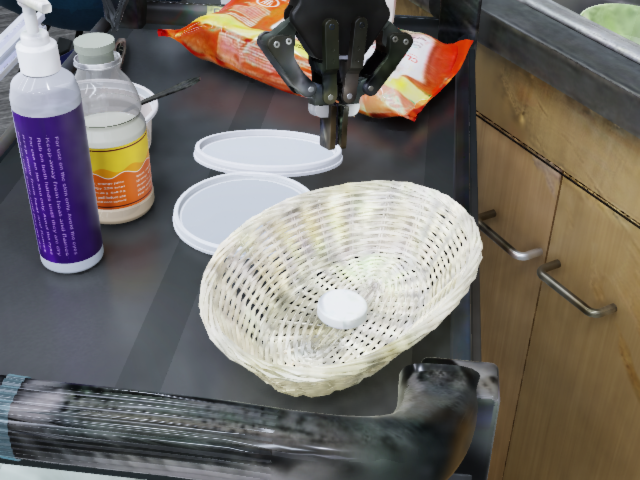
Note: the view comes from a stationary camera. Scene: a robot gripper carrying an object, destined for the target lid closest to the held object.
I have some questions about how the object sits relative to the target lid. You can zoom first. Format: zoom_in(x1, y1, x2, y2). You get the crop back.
zoom_in(60, 0, 430, 370)
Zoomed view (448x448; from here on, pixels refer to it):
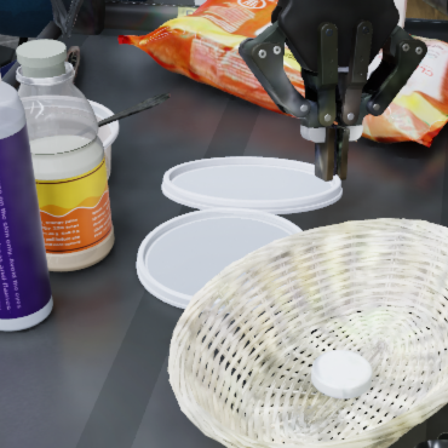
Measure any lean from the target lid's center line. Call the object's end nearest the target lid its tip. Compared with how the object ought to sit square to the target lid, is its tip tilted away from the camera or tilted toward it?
Toward it
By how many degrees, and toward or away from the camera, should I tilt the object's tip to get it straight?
14 degrees, away from the camera.
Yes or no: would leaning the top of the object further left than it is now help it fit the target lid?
yes
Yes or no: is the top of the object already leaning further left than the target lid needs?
no
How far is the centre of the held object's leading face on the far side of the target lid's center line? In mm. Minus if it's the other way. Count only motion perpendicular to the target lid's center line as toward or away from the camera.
17.4
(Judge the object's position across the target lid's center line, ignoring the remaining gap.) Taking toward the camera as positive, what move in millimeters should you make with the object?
17.4 mm
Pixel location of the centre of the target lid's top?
[225, 251]
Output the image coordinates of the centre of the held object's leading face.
[252, 189]
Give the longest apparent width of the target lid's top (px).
176 px
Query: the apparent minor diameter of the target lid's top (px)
94 px
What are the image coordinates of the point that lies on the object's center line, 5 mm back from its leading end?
[252, 181]
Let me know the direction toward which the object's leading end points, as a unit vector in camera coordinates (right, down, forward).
[-0.04, 0.94, 0.34]
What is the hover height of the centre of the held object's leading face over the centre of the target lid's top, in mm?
37.4 mm
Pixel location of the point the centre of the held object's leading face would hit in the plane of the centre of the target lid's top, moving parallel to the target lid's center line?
[253, 236]
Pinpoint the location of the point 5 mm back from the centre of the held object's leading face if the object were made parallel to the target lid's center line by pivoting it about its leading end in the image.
[252, 182]
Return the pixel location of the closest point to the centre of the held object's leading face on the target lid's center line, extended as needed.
[223, 203]
